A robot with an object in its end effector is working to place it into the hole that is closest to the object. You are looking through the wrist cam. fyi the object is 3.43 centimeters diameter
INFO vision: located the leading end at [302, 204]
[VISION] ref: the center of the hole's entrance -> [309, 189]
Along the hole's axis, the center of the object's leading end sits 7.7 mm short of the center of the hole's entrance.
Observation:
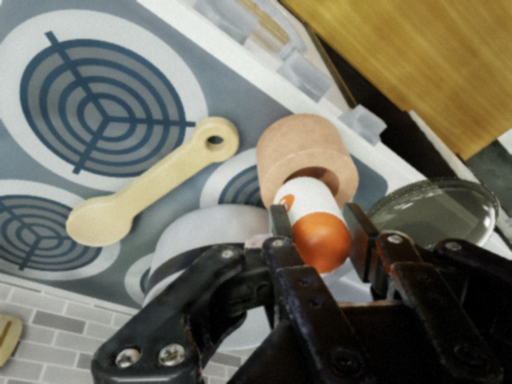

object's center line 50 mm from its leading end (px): [320, 244]
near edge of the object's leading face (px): [294, 177]

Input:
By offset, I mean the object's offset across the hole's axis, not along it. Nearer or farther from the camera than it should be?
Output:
farther

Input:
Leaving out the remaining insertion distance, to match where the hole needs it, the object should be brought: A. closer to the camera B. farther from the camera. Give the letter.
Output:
A

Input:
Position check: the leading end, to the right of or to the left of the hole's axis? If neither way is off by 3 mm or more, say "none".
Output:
left

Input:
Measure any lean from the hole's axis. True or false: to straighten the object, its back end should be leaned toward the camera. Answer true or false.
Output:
false

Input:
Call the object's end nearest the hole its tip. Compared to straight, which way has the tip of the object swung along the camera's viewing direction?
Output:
Away from the camera
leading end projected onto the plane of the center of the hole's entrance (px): [300, 194]
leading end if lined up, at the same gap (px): [312, 198]
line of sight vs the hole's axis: 45 degrees
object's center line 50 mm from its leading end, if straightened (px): [321, 278]
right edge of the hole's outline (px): [339, 181]
